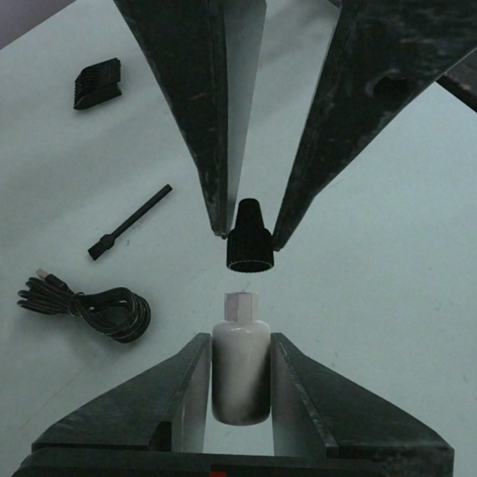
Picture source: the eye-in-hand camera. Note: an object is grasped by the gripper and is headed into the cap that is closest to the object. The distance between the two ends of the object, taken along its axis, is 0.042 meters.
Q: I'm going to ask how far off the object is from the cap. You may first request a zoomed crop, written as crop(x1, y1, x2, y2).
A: crop(120, 200, 330, 410)
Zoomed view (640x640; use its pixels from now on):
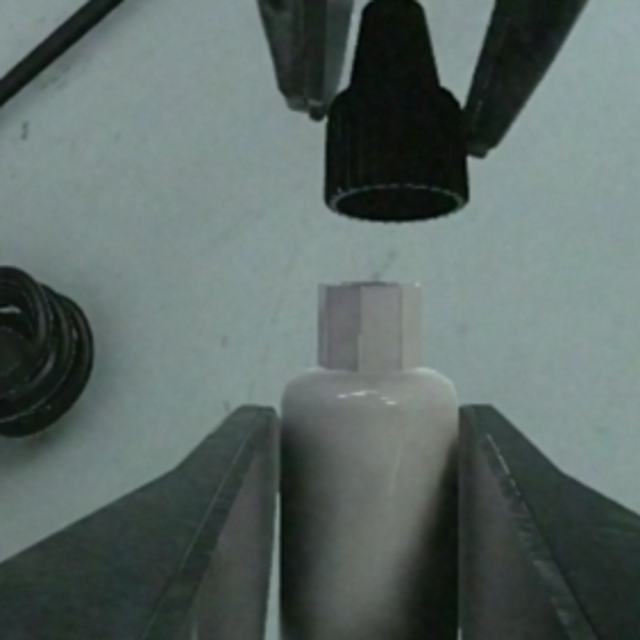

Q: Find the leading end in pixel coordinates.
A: (369, 283)

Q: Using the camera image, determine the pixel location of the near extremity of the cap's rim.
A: (397, 186)

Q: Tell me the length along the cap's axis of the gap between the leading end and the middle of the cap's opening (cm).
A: 0.65 cm

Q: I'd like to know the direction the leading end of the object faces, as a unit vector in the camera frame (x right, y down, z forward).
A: [0.00, -1.00, 0.09]

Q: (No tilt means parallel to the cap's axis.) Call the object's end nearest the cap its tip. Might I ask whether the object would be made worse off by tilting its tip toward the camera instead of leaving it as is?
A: Yes

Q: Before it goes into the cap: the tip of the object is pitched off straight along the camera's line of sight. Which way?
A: Toward the lens

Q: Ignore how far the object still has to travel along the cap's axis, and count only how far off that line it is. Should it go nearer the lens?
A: Yes

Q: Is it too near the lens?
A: No

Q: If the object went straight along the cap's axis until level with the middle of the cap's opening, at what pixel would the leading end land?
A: (369, 228)

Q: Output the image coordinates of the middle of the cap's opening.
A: (396, 205)

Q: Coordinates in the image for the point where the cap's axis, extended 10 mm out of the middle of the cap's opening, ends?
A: (398, 295)
